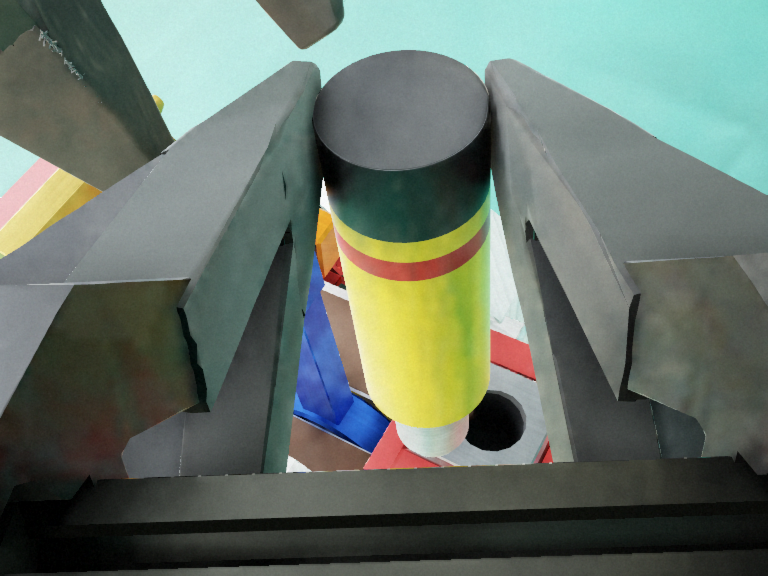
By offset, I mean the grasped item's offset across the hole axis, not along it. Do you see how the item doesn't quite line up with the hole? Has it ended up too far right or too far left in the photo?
It's ended up too far left.

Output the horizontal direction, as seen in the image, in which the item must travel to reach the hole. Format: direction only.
right

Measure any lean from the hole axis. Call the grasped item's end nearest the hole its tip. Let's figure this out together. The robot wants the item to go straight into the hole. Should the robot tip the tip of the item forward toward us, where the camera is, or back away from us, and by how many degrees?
Back away from us, 2.7 degrees.

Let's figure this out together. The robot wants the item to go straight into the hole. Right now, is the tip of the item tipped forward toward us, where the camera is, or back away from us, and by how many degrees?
Forward toward us, 2.7 degrees.

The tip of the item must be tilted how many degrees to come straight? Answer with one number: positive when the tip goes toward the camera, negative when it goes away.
-2.7°

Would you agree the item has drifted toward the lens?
Yes

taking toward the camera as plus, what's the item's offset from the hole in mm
+11 mm
